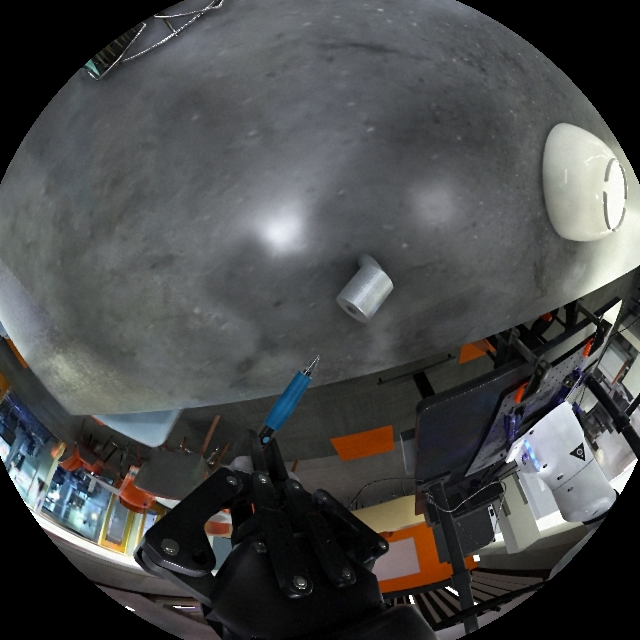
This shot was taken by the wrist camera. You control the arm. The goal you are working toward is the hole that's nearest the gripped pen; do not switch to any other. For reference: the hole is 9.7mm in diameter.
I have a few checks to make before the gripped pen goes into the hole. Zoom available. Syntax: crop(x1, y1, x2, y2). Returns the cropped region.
crop(270, 250, 420, 400)
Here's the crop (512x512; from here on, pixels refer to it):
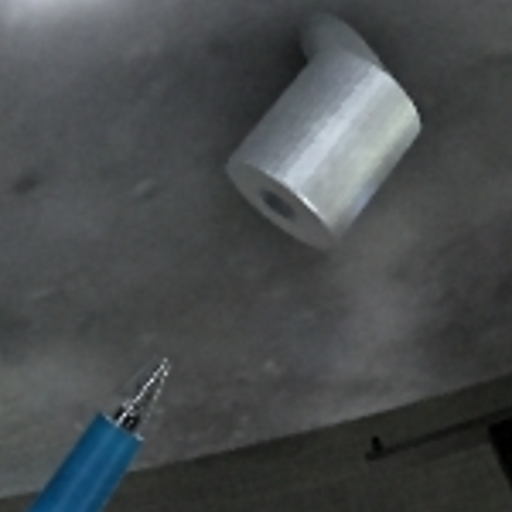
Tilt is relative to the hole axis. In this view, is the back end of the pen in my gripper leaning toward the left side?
No
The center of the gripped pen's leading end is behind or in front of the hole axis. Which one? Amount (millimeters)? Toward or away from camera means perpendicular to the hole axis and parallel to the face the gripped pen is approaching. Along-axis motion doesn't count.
Can't tell exactly from this view: somewhere between 7 mm in front and 4 mm behind. I'd look again from closer, or from another side.
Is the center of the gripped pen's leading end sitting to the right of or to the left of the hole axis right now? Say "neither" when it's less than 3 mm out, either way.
neither
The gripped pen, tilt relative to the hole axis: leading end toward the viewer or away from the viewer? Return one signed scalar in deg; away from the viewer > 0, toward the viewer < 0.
-1
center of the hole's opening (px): (278, 205)
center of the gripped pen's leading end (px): (165, 359)
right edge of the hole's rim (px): (298, 222)
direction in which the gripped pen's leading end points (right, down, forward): [0.55, -0.83, 0.15]
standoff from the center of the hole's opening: 35 mm
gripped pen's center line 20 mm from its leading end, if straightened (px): (95, 443)
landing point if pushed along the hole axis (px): (283, 213)
